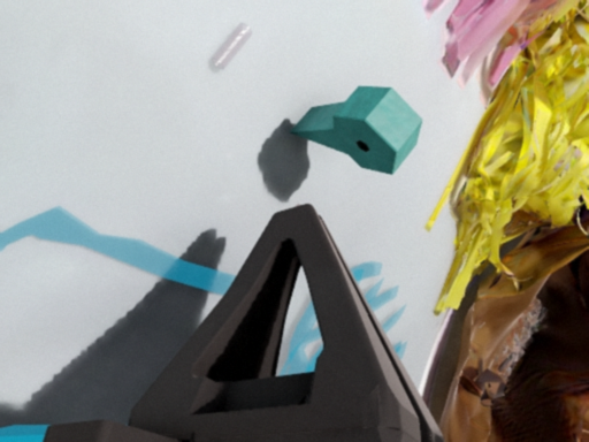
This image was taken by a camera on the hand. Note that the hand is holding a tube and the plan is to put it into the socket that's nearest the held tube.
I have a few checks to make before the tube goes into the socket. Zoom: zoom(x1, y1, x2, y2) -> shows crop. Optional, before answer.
zoom(230, 120, 370, 260)
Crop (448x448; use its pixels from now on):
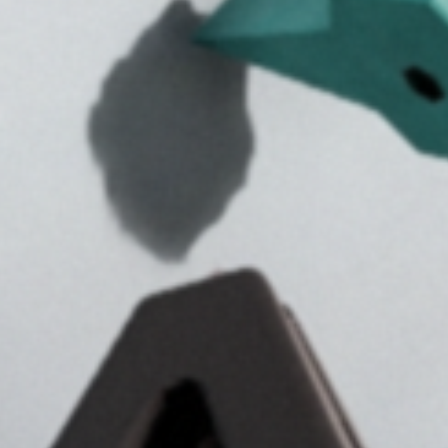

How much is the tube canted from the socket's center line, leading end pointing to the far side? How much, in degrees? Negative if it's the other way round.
-12

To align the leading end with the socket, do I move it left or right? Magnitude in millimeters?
2.4 mm right

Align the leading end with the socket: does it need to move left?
No
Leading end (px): (231, 283)
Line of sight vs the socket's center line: 62°
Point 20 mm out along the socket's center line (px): (319, 211)
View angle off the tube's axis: 85°
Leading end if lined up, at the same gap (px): (248, 298)
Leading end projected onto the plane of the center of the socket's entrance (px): (408, 69)
